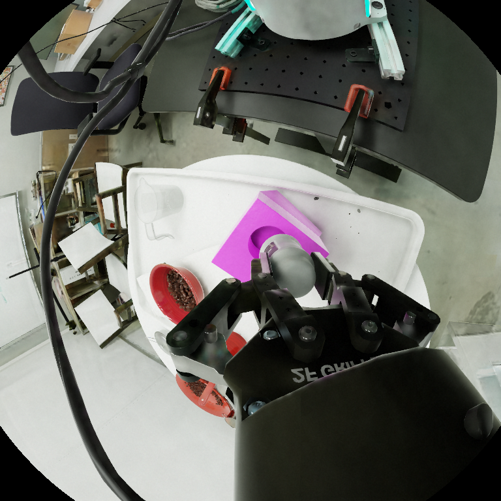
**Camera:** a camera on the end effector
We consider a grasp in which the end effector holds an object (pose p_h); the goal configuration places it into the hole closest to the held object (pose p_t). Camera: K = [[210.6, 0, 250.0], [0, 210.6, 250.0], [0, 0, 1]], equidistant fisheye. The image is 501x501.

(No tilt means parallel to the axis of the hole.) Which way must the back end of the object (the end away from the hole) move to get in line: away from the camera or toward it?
Away from the camera
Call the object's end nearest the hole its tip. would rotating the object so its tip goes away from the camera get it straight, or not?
no
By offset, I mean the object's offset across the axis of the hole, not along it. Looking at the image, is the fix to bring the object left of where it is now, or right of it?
The fix is to bring it left.
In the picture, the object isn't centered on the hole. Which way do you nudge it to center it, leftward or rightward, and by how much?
Leftward, 13.1 mm
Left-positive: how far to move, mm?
13.1 mm
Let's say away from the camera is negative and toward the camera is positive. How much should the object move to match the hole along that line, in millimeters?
-2.6 mm
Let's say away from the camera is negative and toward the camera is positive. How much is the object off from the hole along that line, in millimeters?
+2.6 mm
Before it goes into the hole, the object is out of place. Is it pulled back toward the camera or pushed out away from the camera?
Pulled back
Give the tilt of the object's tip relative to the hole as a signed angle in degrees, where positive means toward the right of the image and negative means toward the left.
-7°
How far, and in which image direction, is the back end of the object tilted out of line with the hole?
7° to the right
